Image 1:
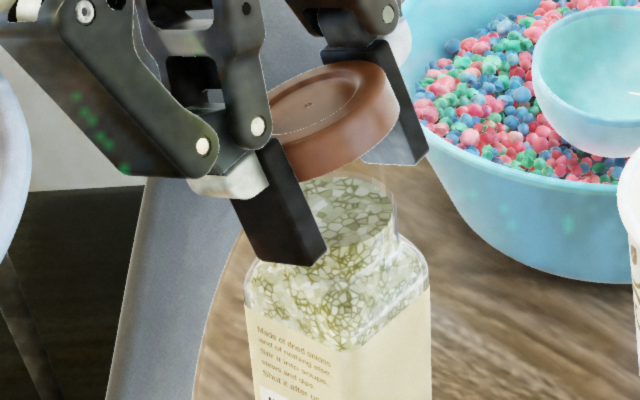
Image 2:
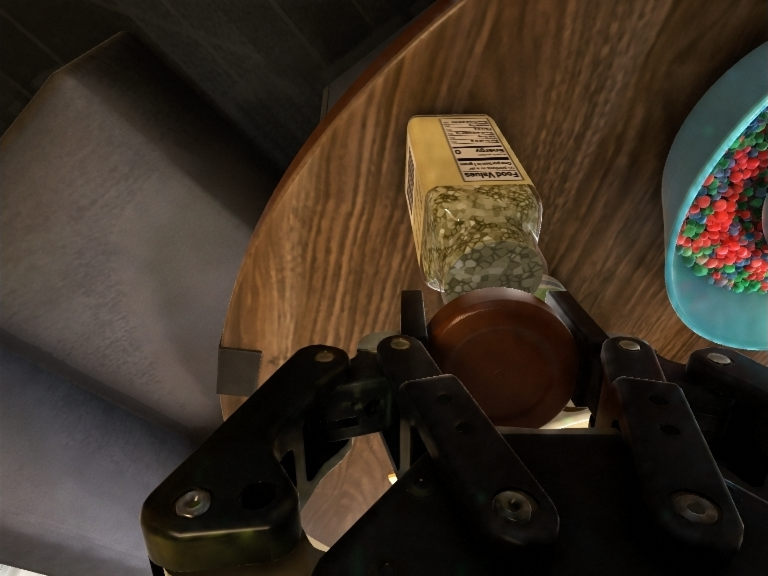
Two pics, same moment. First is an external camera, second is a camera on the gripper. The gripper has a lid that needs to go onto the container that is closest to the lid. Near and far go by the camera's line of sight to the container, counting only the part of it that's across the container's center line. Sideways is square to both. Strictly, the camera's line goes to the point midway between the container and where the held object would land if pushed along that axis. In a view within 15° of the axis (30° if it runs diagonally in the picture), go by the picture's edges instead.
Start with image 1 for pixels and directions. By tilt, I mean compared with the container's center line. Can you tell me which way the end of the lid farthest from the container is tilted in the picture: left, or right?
Left

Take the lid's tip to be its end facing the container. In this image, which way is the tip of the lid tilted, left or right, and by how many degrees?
Right, 20 degrees

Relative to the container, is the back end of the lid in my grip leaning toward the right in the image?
No

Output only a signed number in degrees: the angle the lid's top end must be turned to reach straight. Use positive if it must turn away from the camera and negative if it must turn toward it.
-9

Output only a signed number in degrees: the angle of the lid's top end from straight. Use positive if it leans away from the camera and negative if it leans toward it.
9

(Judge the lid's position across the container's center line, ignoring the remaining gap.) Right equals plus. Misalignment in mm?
-1.0 mm

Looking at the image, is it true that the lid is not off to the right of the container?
Yes

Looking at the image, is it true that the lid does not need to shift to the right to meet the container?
No

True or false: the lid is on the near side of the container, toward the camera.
True
